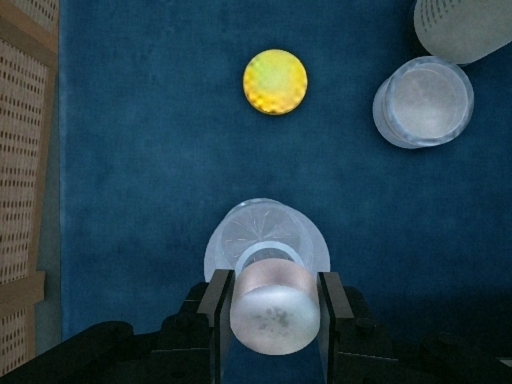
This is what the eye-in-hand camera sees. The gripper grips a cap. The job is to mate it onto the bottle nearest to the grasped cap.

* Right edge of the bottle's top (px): (306, 276)
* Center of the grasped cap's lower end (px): (275, 293)
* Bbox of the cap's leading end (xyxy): [233, 258, 317, 325]
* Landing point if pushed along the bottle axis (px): (270, 275)
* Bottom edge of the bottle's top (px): (269, 313)
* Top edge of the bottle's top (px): (269, 240)
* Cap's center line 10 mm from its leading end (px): (275, 312)
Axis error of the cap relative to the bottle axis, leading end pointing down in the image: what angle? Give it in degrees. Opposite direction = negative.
-25
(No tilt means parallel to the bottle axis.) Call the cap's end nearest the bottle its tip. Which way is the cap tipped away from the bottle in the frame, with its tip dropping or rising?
rising
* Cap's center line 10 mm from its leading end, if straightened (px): (277, 300)
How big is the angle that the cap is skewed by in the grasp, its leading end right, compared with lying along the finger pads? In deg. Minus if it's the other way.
0
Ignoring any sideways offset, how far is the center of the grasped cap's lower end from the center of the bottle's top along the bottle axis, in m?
Unclear when looking along the axis: roughly 0.0240 to 0.0440 m. A look from the side would settle it.
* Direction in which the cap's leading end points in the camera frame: [0.05, -0.43, 0.90]
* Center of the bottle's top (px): (269, 277)
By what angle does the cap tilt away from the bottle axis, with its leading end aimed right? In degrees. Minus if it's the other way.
4
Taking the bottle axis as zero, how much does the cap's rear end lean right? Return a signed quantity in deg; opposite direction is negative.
-4
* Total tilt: 25°
